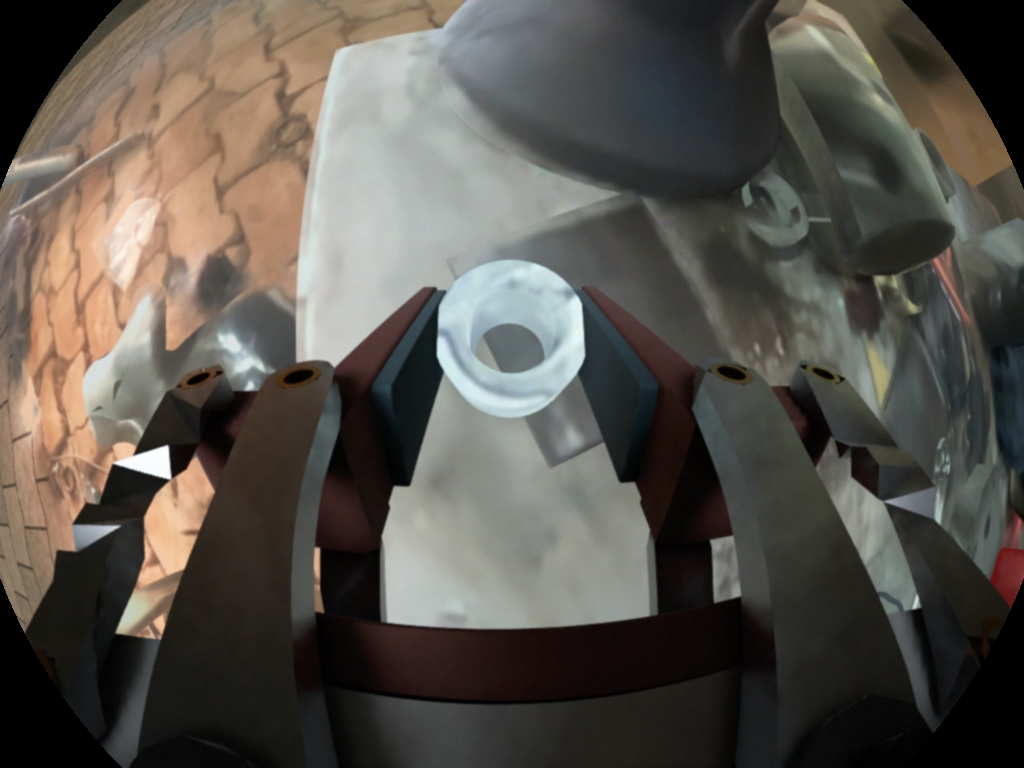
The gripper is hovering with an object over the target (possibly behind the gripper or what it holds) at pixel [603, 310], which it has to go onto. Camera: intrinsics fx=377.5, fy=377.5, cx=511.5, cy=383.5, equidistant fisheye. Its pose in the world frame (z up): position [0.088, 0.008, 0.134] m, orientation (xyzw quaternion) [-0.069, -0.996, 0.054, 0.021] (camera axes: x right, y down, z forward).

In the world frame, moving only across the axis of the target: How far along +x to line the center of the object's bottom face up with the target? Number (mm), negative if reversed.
-36.0
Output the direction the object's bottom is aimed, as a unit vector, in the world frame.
[0.00, 0.07, -1.00]
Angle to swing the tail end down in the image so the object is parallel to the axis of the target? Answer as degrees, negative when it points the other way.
4
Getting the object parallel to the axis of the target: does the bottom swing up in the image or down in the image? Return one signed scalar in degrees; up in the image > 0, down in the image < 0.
4
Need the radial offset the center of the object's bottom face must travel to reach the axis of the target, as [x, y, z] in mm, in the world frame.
[-36.0, -14.0, 0.0]
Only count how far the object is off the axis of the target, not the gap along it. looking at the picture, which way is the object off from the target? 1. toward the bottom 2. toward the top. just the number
1
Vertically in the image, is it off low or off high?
Low
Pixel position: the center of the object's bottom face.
(509, 356)
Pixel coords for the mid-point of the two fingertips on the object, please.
(509, 321)
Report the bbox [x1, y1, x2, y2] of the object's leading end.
[449, 300, 569, 417]
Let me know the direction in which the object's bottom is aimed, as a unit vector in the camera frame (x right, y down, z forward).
[-0.02, 0.17, 0.98]
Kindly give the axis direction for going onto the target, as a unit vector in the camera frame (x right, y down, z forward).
[-0.04, 0.11, 0.99]
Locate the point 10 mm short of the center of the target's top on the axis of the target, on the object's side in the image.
(611, 302)
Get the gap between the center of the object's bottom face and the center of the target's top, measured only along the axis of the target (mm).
9.7
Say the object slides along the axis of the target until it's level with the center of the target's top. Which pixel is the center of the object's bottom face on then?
(508, 361)
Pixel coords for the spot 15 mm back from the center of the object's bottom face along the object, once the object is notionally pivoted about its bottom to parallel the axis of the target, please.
(511, 346)
